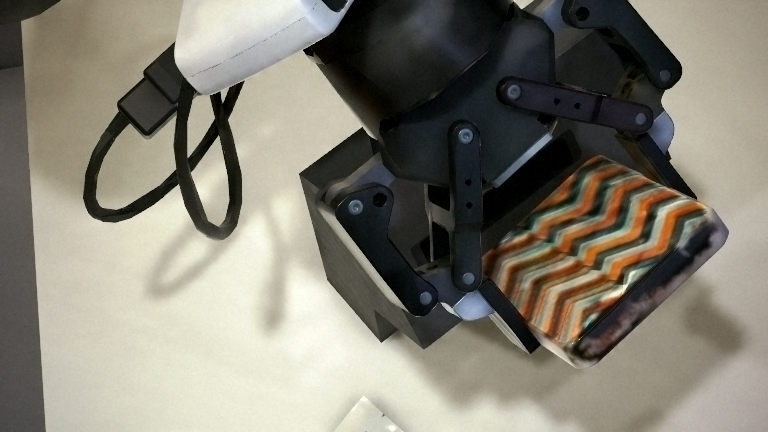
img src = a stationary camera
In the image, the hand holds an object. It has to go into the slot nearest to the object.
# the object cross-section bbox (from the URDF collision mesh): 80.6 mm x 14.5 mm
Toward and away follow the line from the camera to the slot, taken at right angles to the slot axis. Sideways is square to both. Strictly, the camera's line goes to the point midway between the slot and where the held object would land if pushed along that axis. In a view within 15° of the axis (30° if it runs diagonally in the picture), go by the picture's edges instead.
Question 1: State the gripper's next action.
Swing the object's rear end 2° toward the bottom of the picture and 12° further from the camera, pivoting on its leading end. Roll it 7° clockwise, as seen from its rear end. Move the object 1 mm toward the bottom of the picture and 2 mm further from the camera. Then guide it straight in.
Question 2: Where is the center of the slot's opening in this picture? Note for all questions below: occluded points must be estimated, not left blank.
[497, 202]
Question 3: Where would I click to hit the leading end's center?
[536, 225]
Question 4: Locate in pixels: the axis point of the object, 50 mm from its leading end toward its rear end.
[588, 255]
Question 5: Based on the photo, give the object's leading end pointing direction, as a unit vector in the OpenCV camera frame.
[-0.36, -0.24, 0.90]
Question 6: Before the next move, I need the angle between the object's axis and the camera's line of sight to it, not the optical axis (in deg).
29°
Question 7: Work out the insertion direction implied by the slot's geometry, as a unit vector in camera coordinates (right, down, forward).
[-0.49, -0.36, 0.79]
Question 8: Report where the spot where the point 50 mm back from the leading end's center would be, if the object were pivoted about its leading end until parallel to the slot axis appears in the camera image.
[603, 271]
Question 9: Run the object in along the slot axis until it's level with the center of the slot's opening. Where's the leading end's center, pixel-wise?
[495, 198]
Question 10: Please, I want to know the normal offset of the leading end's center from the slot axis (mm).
2 mm
